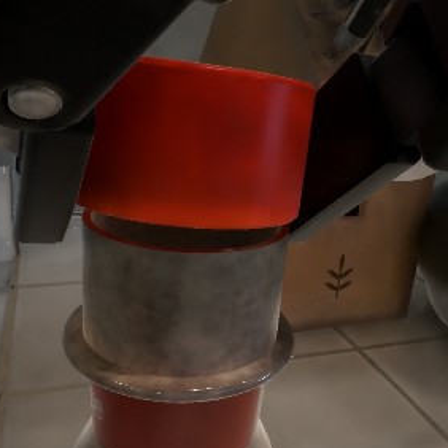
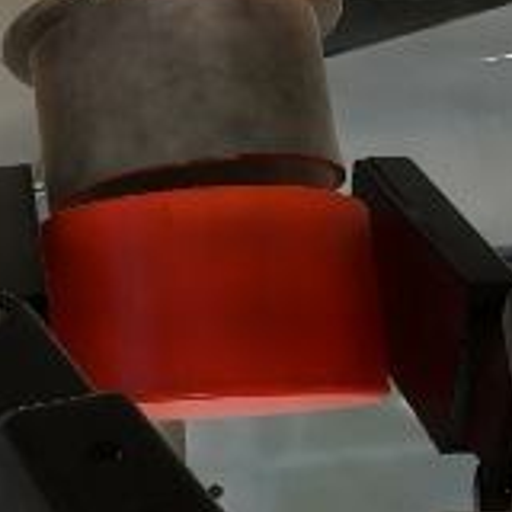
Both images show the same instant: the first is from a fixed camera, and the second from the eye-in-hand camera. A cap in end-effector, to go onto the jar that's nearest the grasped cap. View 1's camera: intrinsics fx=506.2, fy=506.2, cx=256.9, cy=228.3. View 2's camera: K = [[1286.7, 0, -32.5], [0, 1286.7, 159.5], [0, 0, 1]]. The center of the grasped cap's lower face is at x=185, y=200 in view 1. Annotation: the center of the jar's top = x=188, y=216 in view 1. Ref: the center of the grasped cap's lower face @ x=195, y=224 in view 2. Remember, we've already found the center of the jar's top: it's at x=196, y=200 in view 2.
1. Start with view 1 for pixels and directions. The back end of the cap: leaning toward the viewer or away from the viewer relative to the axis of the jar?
Away
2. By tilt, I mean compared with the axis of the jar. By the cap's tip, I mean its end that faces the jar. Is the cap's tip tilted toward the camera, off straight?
Yes.
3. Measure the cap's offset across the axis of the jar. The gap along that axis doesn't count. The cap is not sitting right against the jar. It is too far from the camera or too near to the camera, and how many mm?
Too far from the camera, by 2.2 mm.
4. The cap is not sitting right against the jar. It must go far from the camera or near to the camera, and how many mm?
Near to the camera, by 2.2 mm.
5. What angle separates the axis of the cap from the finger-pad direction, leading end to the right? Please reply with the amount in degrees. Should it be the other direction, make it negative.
1
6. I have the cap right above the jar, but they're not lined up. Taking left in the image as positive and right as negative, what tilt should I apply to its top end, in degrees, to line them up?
2°
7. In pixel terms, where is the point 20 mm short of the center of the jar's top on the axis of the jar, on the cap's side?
x=195, y=106
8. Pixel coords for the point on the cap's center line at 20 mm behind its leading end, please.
x=195, y=91
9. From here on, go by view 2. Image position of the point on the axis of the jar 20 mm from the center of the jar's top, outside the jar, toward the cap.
x=221, y=356
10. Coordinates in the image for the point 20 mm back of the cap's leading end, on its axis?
x=209, y=381
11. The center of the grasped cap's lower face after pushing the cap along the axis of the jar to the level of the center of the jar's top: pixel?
x=192, y=205
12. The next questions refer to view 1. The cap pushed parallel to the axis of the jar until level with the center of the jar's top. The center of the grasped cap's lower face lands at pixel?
x=184, y=213
